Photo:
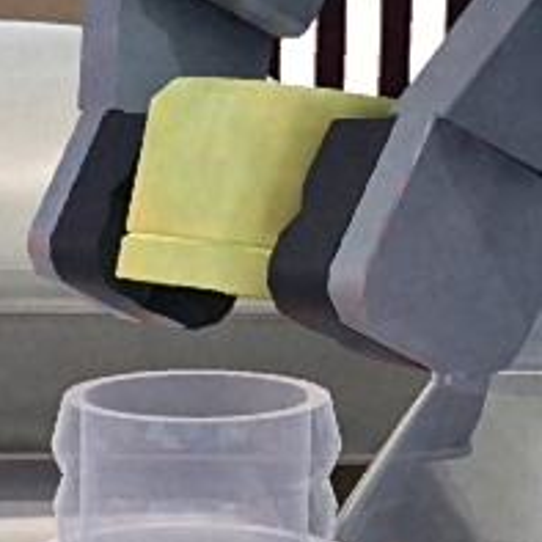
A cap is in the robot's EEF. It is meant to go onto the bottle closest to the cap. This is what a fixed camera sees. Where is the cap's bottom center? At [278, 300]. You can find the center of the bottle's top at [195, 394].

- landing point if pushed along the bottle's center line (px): [276, 391]
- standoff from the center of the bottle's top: 9.0 mm
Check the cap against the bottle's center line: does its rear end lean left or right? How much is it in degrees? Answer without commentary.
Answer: right, 9.3°
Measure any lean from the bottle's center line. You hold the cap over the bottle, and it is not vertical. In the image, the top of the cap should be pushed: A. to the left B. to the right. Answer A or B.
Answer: A
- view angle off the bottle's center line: 78.5°
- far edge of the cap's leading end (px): [272, 300]
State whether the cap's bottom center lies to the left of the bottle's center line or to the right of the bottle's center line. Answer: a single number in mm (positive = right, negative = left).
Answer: 7.6
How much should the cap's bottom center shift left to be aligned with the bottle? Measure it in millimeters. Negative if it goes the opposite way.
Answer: 7.6
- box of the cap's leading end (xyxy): [115, 276, 446, 325]
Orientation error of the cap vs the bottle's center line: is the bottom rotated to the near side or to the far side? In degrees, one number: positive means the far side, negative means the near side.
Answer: -9.9
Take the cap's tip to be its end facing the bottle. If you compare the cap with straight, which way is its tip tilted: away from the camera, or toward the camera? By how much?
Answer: Toward the camera, 9.9 degrees
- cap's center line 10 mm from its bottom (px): [298, 197]
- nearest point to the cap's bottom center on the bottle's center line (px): [196, 304]
